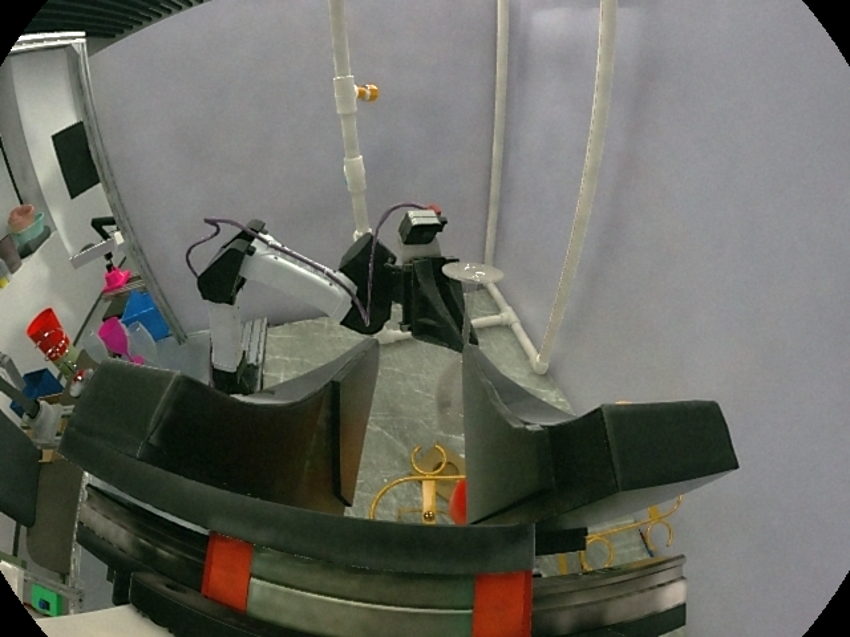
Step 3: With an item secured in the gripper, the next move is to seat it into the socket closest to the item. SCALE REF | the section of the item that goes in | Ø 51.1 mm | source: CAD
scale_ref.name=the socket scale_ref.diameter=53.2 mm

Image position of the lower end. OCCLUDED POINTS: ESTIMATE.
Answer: (452, 424)
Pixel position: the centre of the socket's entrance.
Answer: (445, 473)
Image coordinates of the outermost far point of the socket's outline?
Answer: (447, 461)
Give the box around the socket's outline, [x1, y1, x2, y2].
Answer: [431, 461, 459, 485]
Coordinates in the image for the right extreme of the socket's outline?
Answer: (459, 475)
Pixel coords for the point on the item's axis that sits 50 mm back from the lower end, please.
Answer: (457, 396)
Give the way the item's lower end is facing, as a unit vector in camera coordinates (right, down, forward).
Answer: [-0.07, 0.90, 0.42]
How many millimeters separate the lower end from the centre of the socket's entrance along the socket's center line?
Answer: Can't tell exactly at this size: about 164 to 233 mm. A closer look would settle it.
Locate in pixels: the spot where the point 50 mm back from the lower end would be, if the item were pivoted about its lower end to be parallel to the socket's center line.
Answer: (455, 405)
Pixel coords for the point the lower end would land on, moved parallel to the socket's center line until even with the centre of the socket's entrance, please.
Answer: (444, 479)
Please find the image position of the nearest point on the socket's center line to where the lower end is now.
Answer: (453, 416)
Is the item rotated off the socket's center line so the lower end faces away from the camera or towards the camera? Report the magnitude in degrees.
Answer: Towards, 18°
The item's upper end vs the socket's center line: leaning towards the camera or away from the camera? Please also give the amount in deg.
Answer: Away, 18°
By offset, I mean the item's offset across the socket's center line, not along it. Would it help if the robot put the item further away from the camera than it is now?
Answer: Yes
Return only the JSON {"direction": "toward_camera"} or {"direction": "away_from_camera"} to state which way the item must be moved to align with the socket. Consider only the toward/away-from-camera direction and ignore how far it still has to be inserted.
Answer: {"direction": "away_from_camera"}
